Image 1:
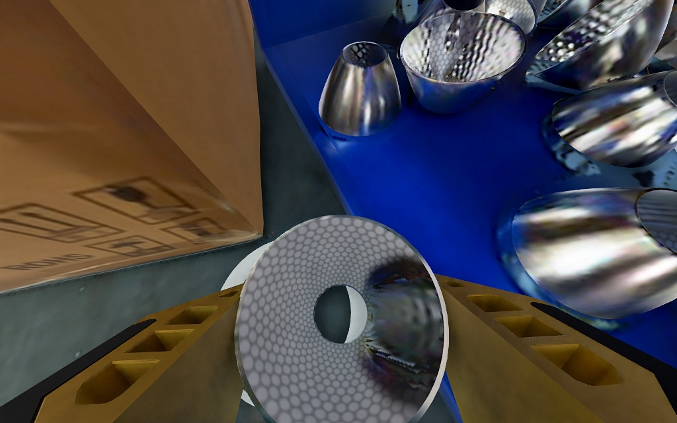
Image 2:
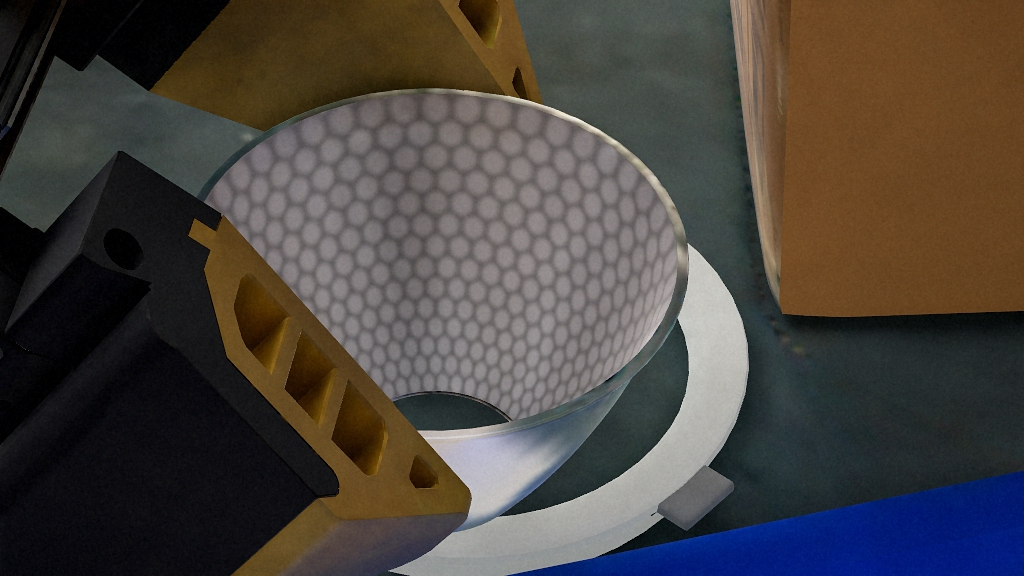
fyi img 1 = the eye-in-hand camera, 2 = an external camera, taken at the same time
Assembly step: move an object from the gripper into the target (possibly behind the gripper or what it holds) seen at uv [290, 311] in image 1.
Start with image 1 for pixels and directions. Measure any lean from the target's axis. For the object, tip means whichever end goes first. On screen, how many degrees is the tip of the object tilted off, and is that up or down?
3°, down
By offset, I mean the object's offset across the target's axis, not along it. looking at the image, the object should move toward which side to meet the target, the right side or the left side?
the left side
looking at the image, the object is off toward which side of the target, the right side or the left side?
the right side
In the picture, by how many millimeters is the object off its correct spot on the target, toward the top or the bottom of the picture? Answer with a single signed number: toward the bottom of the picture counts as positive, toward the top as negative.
+0.7 mm
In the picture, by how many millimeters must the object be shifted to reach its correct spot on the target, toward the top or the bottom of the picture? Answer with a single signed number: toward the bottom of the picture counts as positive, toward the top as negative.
-0.7 mm
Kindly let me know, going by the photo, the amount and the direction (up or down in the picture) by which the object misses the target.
Down, 0.7 mm
